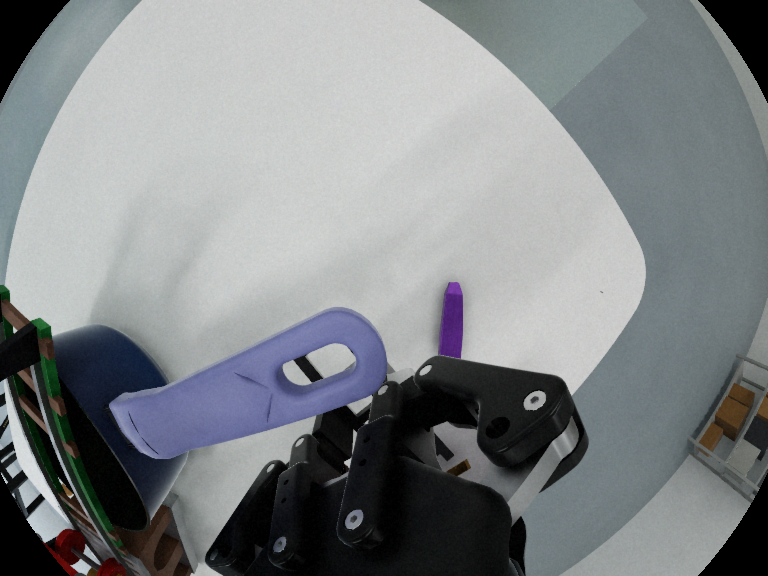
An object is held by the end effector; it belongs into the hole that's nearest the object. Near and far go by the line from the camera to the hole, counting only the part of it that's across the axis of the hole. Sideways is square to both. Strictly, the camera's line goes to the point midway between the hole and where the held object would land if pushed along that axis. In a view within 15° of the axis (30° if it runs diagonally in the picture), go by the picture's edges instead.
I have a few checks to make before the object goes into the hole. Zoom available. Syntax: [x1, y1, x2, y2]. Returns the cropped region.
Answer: [280, 300, 500, 520]
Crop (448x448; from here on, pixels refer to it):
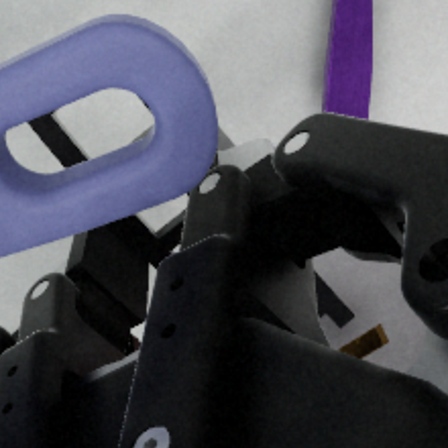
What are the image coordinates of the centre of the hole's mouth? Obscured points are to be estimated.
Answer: (332, 363)
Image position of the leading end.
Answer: (311, 345)
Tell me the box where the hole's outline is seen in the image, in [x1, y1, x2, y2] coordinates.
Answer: [285, 327, 382, 398]
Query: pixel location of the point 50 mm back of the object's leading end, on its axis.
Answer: (210, 240)
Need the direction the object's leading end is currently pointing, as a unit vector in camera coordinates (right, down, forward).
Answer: [0.60, 0.79, 0.08]
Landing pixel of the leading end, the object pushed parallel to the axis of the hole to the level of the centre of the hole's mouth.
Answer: (320, 354)
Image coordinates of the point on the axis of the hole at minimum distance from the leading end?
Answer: (322, 355)
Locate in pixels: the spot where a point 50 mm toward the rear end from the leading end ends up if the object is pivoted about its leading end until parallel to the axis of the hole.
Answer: (211, 250)
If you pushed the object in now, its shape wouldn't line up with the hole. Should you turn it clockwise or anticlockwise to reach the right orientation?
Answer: Turn it clockwise.
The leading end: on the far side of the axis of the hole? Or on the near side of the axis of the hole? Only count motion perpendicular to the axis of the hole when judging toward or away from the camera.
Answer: far side
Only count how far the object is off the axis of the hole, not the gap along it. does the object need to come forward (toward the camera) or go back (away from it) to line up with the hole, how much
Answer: forward, 6.9 mm
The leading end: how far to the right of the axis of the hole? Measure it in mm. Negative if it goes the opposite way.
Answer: -0.2
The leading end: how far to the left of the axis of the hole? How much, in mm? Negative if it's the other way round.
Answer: 0.2
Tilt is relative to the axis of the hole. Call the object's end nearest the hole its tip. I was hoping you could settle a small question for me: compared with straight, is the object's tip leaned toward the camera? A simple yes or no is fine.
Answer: Yes
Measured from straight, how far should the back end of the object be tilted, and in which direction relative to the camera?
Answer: 5°, toward the camera
